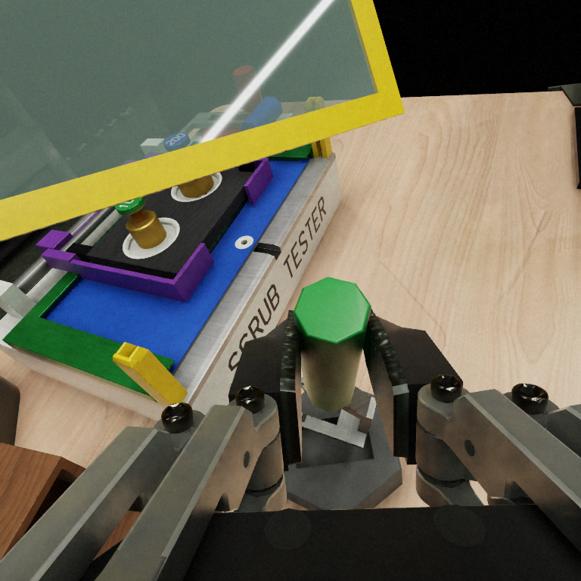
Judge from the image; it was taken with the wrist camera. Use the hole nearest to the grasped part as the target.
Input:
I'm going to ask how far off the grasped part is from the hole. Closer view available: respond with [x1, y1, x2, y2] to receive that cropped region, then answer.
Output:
[190, 210, 530, 550]
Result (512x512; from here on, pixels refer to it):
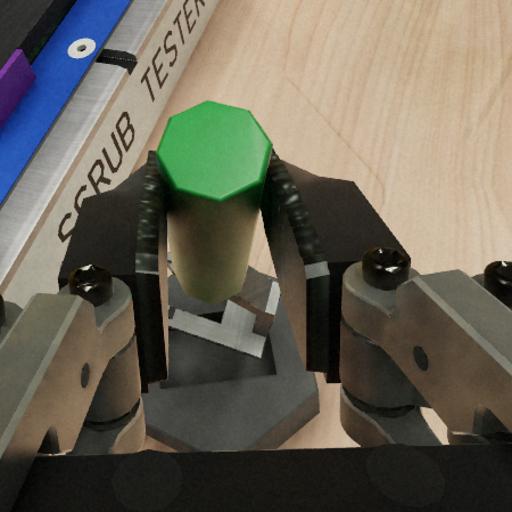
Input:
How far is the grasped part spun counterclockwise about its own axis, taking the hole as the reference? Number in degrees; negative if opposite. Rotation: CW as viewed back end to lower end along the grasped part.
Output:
-24
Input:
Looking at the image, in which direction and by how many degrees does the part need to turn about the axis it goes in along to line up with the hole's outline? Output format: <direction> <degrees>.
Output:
counterclockwise 24
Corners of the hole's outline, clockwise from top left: (156, 320), (263, 305), (276, 374), (160, 389)
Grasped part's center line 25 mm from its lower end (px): (211, 285)
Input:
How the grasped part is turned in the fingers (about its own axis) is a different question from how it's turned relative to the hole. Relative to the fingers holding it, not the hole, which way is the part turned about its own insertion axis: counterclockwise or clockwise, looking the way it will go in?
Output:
Clockwise
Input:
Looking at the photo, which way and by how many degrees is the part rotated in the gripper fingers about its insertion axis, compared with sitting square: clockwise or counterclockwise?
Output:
clockwise, 21°
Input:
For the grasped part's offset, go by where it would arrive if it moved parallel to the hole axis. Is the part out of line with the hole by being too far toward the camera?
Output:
No
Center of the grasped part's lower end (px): (211, 305)
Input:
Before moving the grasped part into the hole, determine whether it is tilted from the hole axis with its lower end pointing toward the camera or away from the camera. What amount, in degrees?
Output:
12° away
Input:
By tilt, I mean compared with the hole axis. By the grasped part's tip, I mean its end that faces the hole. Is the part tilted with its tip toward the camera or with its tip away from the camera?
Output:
It's tilted 12° with its tip away from the camera.
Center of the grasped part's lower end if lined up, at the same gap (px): (201, 317)
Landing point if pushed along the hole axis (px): (221, 335)
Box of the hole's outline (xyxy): [156, 305, 276, 389]
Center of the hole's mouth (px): (213, 346)
